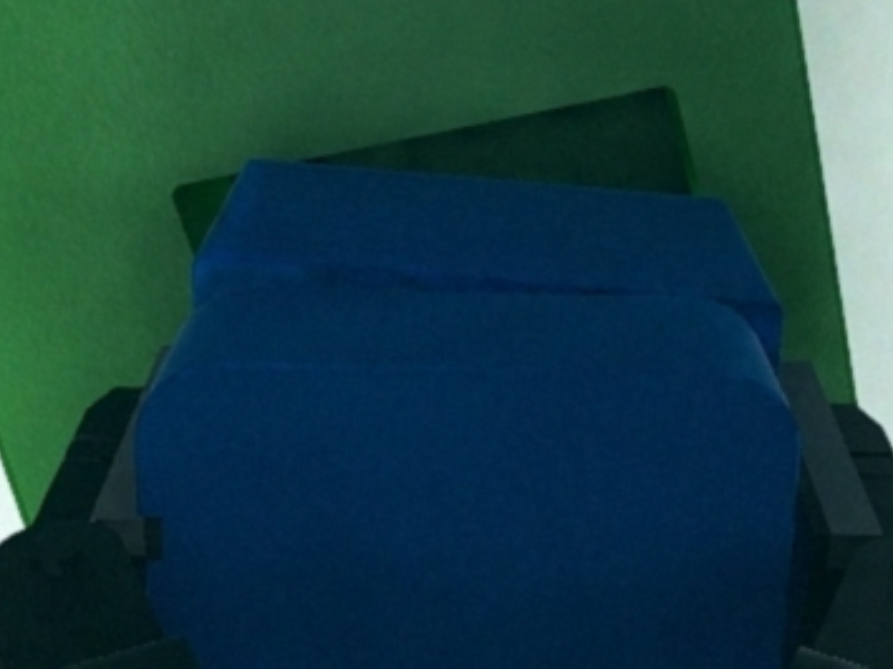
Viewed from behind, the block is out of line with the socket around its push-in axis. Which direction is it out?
Clockwise
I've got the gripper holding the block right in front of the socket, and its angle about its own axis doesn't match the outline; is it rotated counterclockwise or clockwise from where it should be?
It's rotated 17.3° clockwise from where it should be.
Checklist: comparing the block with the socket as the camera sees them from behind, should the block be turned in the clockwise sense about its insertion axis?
No
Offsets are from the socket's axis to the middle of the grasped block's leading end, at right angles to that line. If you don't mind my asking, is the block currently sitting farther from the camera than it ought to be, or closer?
farther
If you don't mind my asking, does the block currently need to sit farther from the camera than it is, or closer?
closer
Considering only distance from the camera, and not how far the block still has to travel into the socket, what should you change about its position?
Move it closer to the camera
